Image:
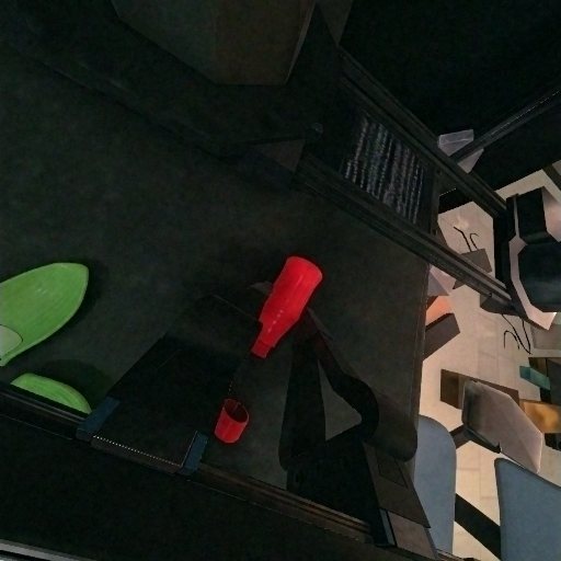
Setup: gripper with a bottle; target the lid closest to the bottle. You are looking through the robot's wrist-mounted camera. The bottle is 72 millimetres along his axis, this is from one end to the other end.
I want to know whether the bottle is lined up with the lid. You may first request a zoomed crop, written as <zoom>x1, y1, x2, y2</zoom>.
<zoom>170, 300, 370, 500</zoom>
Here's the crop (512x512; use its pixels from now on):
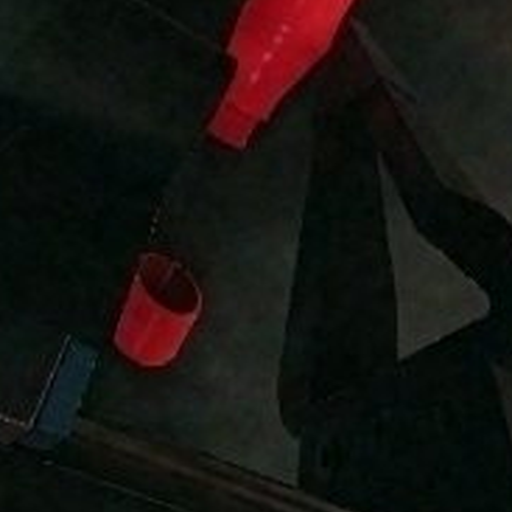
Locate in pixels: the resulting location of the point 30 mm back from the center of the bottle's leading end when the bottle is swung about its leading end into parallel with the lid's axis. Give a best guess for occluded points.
[277, 34]
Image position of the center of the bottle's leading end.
[219, 130]
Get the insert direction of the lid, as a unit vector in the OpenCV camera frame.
[-0.53, 0.83, -0.19]
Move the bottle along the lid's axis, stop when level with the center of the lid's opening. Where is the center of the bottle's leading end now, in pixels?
[135, 268]
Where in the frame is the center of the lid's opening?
[168, 283]
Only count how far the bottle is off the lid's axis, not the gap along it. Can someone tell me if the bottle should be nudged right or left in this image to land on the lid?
It should be nudged right.
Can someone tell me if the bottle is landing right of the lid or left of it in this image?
It's landing left of it.
